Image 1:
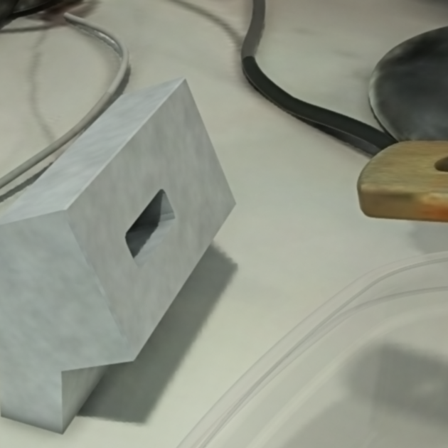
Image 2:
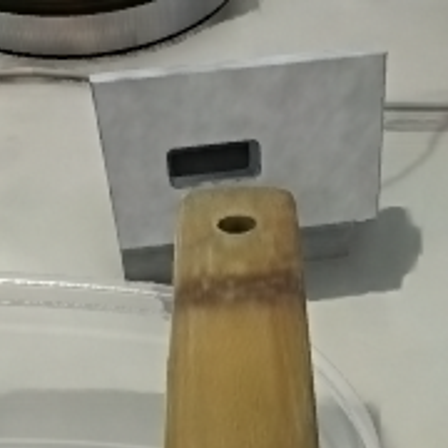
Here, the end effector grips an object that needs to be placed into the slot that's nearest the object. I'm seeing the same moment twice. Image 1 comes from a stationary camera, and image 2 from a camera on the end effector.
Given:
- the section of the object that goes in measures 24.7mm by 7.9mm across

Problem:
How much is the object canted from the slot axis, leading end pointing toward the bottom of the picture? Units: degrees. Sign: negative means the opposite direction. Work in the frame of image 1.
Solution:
-14
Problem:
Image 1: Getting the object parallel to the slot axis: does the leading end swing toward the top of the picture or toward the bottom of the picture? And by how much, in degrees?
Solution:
Down, 14°
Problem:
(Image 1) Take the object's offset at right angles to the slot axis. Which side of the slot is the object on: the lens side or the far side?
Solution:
the lens side
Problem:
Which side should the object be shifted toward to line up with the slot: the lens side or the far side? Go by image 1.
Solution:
the far side
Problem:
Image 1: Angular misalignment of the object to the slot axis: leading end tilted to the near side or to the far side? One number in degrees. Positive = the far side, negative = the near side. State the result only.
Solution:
5
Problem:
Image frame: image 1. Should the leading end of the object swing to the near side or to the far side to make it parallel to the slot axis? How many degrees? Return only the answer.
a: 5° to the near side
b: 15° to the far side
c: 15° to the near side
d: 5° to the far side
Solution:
a
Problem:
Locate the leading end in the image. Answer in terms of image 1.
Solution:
[366, 177]
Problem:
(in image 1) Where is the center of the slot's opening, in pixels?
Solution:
[151, 227]
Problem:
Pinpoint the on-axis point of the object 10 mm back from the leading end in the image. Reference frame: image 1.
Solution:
[411, 179]
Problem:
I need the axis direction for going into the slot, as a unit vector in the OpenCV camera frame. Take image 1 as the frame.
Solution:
[-0.83, 0.16, 0.53]
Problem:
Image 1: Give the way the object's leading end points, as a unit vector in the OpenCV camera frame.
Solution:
[-0.81, -0.10, 0.58]
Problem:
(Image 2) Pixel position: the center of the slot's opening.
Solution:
[214, 164]
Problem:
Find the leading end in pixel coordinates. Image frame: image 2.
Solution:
[236, 201]
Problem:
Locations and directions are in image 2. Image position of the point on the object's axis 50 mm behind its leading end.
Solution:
[238, 331]
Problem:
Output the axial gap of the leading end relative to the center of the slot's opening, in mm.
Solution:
57 mm
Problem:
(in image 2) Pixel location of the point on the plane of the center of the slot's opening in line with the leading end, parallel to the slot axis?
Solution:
[201, 156]
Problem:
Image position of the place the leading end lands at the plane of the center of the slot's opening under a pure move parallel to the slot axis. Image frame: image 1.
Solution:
[142, 226]
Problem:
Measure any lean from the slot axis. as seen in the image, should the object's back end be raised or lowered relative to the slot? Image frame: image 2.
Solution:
it should be raised.
